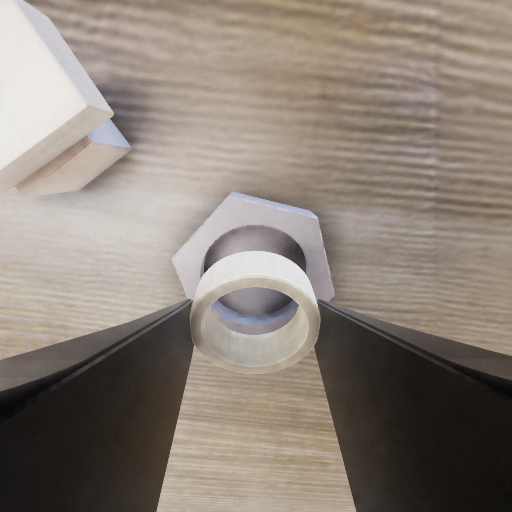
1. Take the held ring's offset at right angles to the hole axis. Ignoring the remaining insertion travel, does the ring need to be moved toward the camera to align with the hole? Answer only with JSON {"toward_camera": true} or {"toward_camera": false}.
{"toward_camera": true}
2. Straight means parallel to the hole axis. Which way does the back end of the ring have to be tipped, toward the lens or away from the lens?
Toward the lens
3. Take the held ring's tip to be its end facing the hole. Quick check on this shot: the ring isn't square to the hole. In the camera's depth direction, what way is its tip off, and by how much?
Toward the camera, 11°
